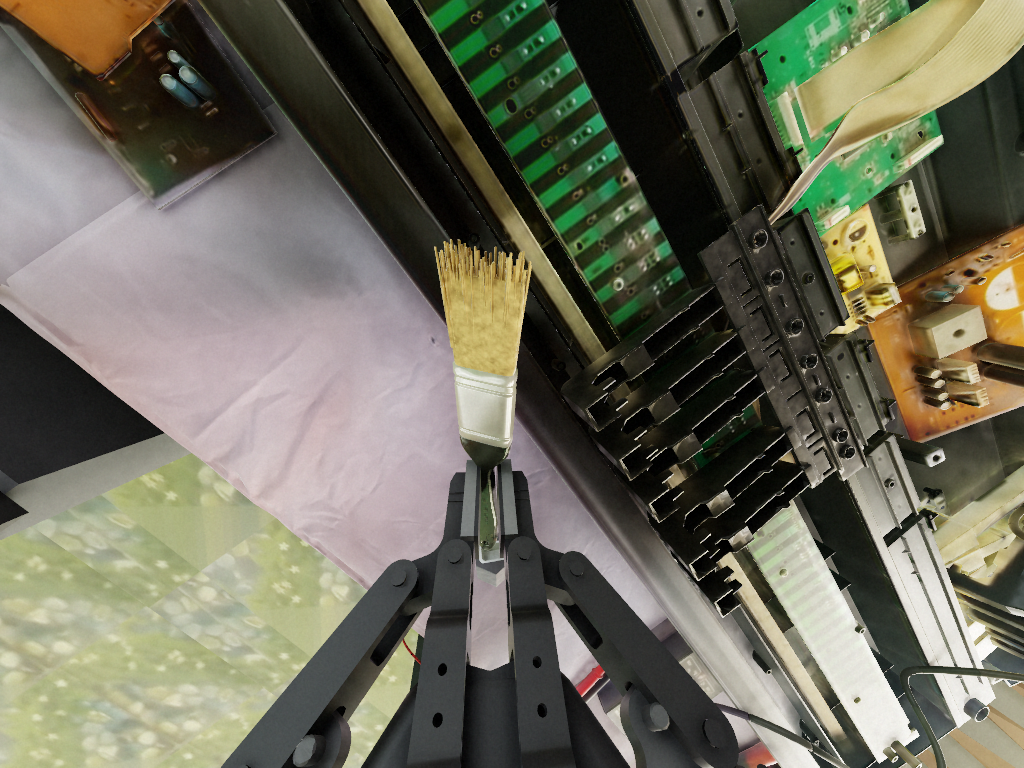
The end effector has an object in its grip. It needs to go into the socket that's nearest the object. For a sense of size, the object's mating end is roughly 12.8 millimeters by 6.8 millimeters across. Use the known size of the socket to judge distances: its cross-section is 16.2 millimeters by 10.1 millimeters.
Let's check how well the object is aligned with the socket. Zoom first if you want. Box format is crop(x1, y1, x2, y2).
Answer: crop(420, 480, 520, 580)
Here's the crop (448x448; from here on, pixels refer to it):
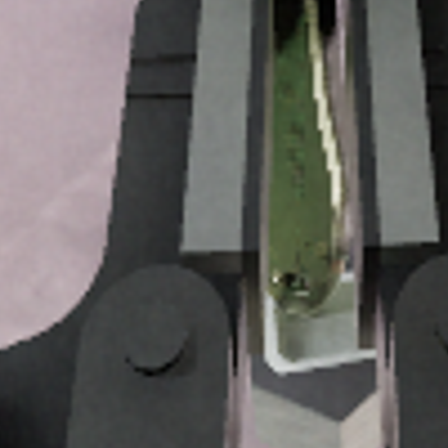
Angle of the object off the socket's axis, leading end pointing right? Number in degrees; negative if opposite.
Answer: -1
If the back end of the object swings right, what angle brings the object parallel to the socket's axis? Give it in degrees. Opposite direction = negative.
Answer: -1
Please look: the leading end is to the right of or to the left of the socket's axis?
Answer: left
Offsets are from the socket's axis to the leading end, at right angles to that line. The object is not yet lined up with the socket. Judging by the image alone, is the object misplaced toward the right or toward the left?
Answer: Toward the left
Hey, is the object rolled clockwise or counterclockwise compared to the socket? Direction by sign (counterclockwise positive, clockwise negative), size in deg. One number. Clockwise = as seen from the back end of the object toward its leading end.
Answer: -27
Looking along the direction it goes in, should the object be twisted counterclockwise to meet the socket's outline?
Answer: Yes.
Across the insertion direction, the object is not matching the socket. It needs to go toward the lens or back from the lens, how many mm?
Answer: Toward the lens, 1.1 mm.
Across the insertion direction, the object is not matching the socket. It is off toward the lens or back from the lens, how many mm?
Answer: Back from the lens, 1.1 mm.
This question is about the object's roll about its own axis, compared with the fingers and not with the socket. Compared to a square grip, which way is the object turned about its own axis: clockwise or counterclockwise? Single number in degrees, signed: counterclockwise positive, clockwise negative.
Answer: -20
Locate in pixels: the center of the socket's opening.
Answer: (329, 319)
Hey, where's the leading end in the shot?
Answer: (300, 293)
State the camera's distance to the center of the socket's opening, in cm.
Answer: 22.8 cm
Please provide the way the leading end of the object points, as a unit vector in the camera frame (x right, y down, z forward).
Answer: [-0.04, 0.78, 0.62]
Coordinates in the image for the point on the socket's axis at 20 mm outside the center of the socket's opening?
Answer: (327, 259)
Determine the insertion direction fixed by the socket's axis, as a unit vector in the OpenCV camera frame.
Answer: [-0.03, 0.77, 0.63]
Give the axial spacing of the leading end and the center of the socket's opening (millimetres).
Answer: 7.1
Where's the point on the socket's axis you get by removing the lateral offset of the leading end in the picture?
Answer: (328, 298)
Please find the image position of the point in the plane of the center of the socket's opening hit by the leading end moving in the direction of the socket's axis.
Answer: (301, 314)
